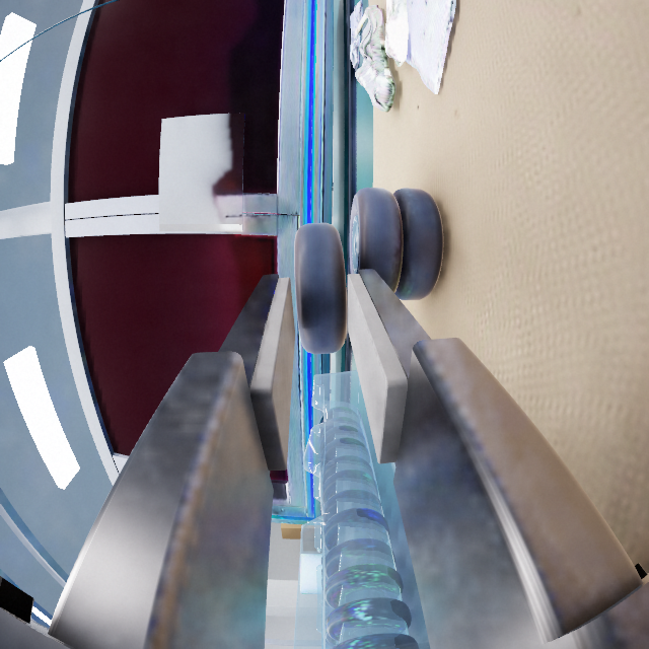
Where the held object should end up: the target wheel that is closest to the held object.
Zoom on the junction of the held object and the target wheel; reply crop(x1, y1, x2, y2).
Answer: crop(210, 150, 530, 470)
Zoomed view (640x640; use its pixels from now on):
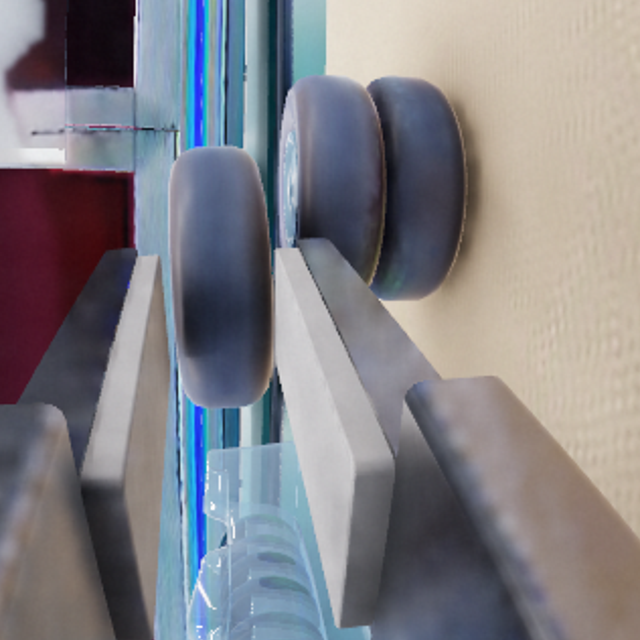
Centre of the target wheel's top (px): (286, 188)
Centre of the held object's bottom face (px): (262, 275)
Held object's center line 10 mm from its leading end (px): (203, 278)
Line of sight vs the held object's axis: 85°
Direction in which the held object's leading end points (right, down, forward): [1.00, -0.06, 0.03]
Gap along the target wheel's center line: 5 mm
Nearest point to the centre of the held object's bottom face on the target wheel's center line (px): (257, 188)
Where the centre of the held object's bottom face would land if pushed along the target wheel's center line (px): (294, 275)
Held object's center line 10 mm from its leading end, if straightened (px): (203, 275)
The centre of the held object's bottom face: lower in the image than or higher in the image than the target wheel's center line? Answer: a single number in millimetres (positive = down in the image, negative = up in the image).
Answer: 15
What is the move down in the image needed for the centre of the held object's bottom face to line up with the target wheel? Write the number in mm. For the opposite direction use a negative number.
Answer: -15
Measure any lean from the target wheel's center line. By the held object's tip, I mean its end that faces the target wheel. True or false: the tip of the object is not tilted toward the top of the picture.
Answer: False
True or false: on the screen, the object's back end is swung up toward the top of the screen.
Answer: False
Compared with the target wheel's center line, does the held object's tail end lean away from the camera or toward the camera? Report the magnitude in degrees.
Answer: Toward, 1°
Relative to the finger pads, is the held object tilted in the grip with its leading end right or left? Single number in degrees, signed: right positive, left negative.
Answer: 90
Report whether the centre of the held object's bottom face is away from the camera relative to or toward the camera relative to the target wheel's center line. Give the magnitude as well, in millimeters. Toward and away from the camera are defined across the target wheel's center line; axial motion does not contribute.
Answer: Unclear from this view: somewhere between 20 mm toward and 7 mm toward. A closer look or another angle would help.
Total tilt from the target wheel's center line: 3°
